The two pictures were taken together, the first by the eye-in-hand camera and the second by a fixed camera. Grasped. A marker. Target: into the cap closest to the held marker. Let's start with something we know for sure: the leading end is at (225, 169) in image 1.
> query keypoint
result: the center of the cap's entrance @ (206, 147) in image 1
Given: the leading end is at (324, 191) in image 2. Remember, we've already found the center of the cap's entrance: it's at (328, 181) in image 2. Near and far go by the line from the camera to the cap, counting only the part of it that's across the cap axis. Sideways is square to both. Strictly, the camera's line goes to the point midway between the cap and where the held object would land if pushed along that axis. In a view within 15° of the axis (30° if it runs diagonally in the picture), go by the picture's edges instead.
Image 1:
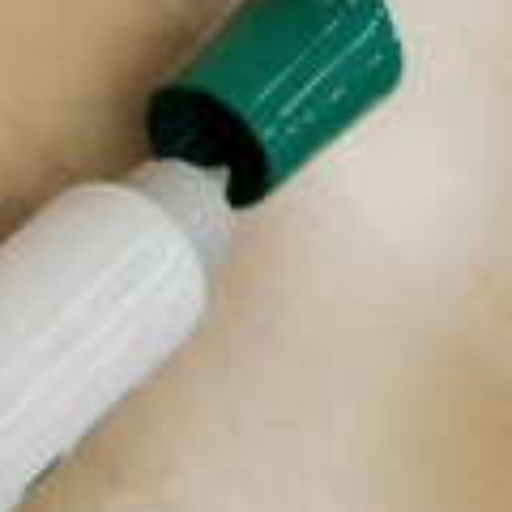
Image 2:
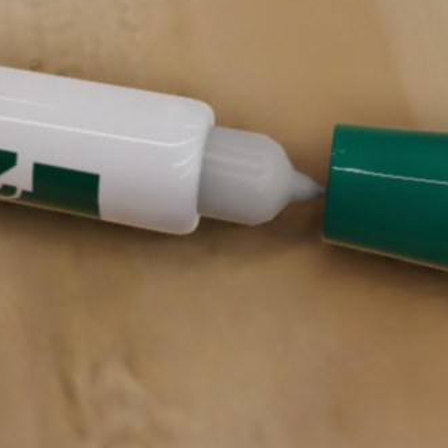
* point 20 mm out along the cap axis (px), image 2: (171, 156)
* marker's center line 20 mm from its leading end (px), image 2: (166, 162)

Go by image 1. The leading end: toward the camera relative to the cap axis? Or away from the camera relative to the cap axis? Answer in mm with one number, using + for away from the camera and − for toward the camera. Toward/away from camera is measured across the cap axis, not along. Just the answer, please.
-0.2

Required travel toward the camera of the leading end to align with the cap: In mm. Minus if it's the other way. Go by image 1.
-0.2
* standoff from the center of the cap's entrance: 0.3 mm

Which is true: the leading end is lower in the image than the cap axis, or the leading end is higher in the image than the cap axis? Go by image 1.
lower

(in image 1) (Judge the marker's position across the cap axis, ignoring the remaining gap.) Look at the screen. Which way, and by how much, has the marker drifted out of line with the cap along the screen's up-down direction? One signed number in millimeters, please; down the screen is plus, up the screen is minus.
+2.8 mm

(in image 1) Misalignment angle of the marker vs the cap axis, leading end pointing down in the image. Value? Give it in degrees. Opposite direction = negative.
+0.9
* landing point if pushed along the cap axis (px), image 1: (227, 167)
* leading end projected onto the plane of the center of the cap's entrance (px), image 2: (326, 192)
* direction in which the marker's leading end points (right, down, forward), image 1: [0.68, -0.49, 0.54]
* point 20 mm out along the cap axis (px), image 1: (85, 263)

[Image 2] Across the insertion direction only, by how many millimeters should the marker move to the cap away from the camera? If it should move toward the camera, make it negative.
+2.4 mm
